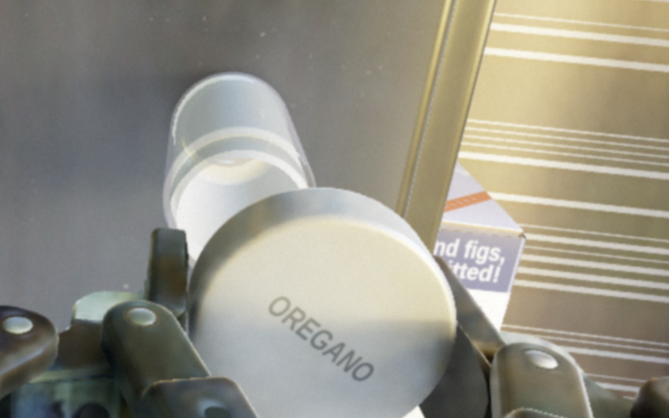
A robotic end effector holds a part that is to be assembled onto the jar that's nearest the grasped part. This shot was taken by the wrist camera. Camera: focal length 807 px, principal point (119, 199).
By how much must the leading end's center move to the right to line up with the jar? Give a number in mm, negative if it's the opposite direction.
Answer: -10.9
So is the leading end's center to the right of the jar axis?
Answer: yes
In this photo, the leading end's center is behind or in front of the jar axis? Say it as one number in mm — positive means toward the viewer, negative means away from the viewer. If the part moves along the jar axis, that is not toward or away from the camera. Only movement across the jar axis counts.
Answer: 11.2
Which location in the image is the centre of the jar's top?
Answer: (239, 203)
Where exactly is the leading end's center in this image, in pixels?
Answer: (309, 299)
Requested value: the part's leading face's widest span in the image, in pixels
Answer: 247 px
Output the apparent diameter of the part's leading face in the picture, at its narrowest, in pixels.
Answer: 213 px
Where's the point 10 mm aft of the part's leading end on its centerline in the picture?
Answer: (318, 327)
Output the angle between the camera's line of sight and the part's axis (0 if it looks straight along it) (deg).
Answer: 30°
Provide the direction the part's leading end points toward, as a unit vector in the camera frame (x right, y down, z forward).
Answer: [0.06, -0.37, 0.93]
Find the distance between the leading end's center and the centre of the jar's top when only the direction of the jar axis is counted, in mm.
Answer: 81.7 mm
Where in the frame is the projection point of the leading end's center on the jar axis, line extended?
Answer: (261, 360)
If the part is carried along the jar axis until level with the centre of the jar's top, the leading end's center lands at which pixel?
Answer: (270, 159)
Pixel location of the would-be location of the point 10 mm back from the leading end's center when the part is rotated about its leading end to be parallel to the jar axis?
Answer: (316, 327)
